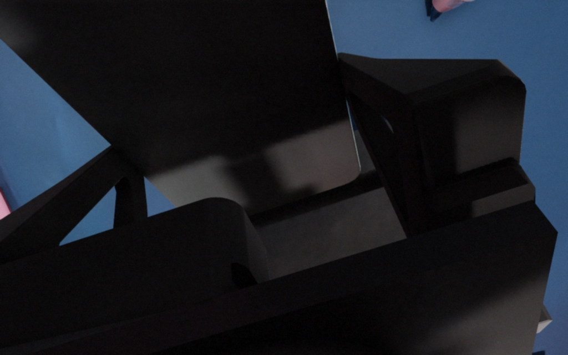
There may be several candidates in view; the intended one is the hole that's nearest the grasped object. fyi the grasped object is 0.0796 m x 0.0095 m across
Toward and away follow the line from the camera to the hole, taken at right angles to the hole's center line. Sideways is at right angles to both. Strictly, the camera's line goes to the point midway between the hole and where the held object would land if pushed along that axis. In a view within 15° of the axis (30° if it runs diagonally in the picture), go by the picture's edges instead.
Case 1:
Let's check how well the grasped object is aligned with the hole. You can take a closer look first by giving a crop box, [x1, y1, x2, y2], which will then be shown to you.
[130, 0, 480, 350]
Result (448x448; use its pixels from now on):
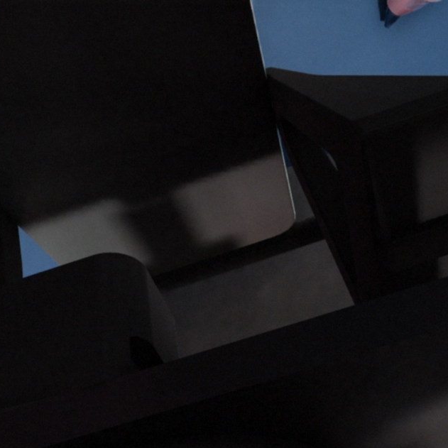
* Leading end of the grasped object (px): [190, 253]
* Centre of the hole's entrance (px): [221, 260]
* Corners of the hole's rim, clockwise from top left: [119, 281], [319, 213], [329, 237], [123, 305]
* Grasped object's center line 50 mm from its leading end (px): [145, 176]
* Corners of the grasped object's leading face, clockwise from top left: [97, 272], [281, 212], [289, 233], [100, 294]
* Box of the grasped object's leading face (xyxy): [97, 212, 289, 294]
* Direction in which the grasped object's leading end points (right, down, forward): [0.25, 0.49, 0.83]
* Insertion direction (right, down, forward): [0.25, 0.50, 0.83]
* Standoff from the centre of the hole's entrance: 10.5 mm
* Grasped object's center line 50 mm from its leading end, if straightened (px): [146, 174]
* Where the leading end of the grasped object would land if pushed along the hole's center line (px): [197, 266]
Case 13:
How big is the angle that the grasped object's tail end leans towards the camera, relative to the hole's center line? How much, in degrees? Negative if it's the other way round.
1
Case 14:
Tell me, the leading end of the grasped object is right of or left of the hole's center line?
Left
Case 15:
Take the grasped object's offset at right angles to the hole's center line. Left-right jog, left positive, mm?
-9.0 mm
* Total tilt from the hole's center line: 1 degree
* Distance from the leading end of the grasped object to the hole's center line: 9.2 mm
